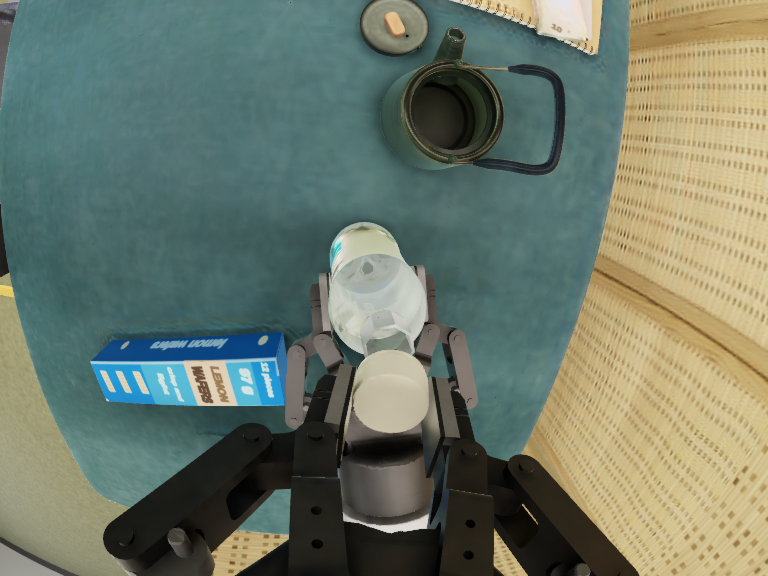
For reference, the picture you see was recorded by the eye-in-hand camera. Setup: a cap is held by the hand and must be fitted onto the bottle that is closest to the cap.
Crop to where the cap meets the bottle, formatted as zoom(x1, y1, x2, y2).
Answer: zoom(330, 320, 460, 450)
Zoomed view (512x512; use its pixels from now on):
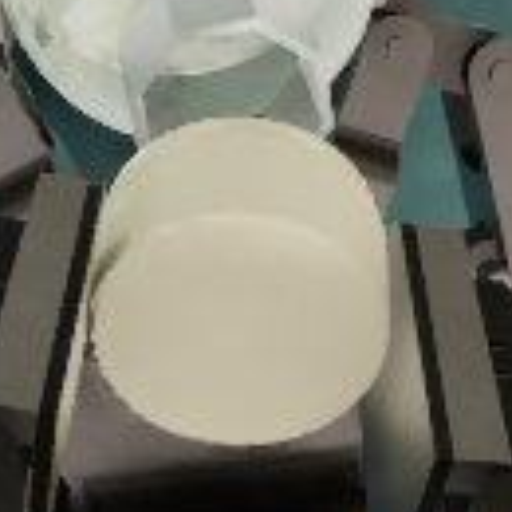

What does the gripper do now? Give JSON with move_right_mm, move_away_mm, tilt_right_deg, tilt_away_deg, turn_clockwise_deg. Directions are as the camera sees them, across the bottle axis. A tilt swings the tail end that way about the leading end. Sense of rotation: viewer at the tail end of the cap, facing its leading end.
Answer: {"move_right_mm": 2.6, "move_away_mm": -3.5, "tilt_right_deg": 9, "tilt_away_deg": 3, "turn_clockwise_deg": 0}
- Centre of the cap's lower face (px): (240, 232)
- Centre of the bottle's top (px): (232, 112)
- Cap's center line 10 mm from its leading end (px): (238, 287)
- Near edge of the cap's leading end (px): (210, 117)
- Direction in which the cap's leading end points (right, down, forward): [0.04, -0.35, 0.94]
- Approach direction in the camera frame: [-0.13, -0.36, 0.92]
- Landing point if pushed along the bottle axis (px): (217, 141)
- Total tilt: 10 deg
